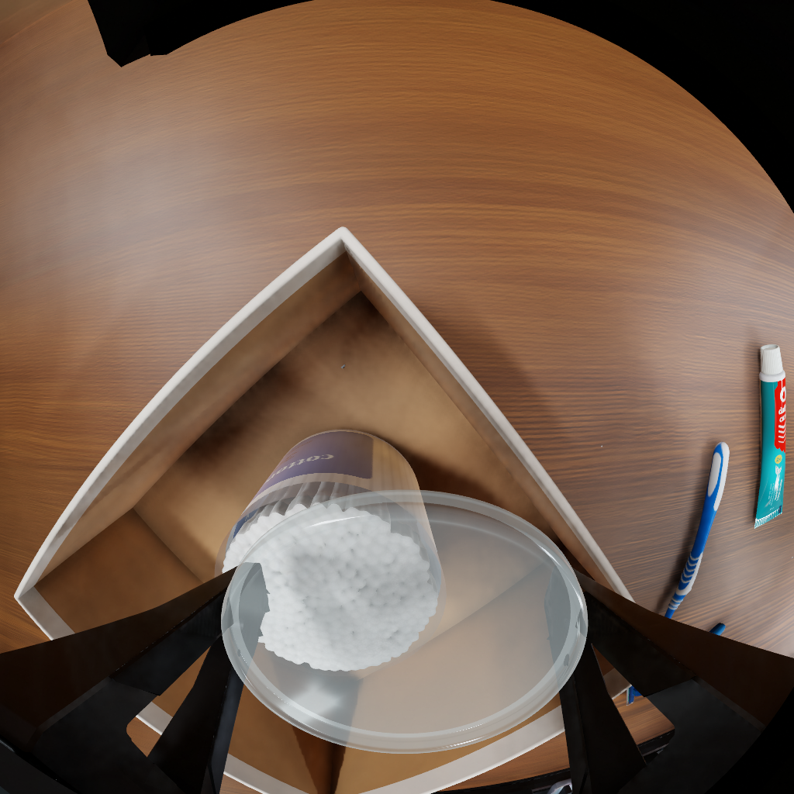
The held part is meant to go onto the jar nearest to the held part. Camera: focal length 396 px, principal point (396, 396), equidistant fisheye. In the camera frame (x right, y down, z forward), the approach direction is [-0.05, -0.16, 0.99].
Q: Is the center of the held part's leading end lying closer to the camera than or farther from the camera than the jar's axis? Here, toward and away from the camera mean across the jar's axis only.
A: closer
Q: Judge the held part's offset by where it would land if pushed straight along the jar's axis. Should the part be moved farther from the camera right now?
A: Yes
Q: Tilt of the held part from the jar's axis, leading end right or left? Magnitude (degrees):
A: 4° right
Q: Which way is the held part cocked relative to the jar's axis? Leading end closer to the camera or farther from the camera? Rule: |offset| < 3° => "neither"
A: neither
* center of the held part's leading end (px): (404, 649)
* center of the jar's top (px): (327, 601)
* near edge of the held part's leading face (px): (424, 489)
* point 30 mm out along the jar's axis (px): (316, 669)
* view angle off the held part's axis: 47°
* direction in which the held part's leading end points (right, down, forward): [0.02, -0.17, 0.98]
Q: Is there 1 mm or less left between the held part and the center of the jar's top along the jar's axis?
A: no
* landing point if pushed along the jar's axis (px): (396, 564)
